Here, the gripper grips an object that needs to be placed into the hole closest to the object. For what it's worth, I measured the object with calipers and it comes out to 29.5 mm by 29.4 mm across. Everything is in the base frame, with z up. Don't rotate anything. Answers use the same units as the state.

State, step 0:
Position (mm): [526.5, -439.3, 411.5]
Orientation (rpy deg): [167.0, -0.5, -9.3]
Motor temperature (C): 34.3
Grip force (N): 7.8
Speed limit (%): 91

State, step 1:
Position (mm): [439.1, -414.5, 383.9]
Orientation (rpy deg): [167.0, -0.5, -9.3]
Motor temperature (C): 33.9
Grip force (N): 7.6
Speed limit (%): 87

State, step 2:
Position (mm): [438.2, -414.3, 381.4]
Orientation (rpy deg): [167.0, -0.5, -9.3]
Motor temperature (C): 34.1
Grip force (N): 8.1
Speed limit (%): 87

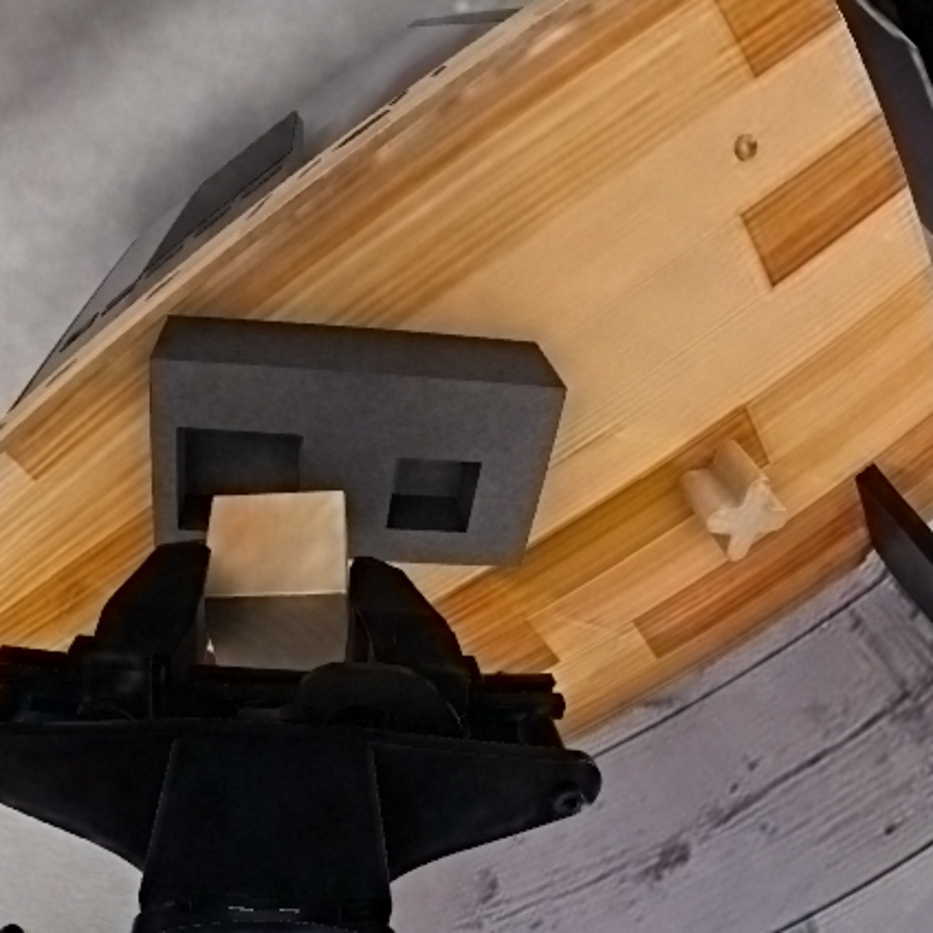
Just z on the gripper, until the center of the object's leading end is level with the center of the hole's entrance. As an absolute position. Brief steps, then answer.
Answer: Now at [438.2, -414.3, 381.4]
Move by [0.0, 0.0, -26.3]
x: 438.2 + 0.0 = 438.2
y: -414.3 + 0.0 = -414.3
z: 381.4 - 26.3 = 355.1
Final answer: [438.2, -414.3, 355.1]
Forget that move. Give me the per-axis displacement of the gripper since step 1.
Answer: [-0.9, 0.2, -2.5]
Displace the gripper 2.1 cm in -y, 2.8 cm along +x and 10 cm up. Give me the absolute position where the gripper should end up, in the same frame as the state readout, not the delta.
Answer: [466.2, -435.3, 481.4]
